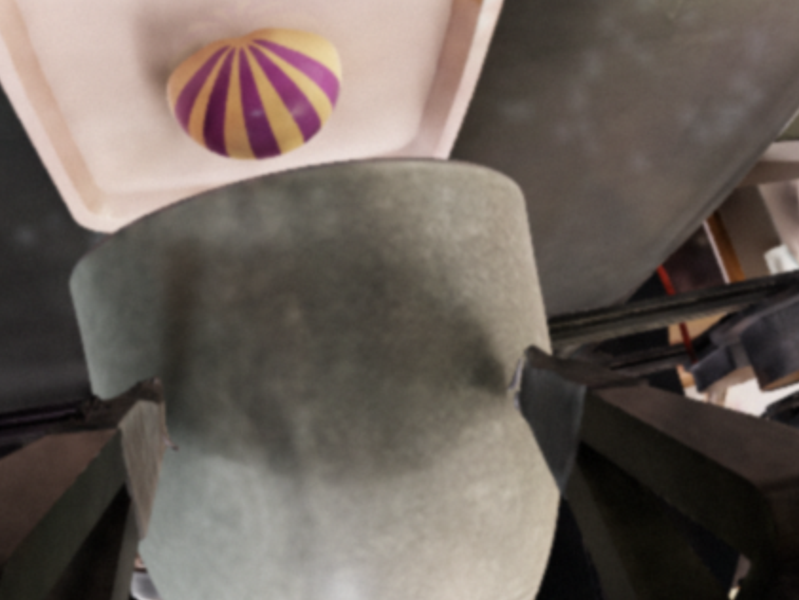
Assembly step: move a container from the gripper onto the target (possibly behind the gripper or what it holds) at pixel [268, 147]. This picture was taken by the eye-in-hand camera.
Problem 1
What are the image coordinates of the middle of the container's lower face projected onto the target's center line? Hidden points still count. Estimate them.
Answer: [292, 266]
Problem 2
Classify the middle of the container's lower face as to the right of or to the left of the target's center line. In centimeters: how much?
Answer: Right, 0.33 cm
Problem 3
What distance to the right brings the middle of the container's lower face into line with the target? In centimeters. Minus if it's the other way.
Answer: -0.33
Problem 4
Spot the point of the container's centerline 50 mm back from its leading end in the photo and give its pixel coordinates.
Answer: [336, 431]
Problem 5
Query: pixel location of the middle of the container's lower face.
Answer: [301, 250]
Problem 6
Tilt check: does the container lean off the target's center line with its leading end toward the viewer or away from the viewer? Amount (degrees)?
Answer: Toward, 9°
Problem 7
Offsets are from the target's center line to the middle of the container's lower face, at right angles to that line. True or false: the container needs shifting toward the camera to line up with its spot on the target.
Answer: False
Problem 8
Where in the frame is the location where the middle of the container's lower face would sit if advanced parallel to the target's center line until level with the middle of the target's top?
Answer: [275, 128]
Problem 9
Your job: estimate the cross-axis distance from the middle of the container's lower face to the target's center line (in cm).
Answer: 0.95 cm
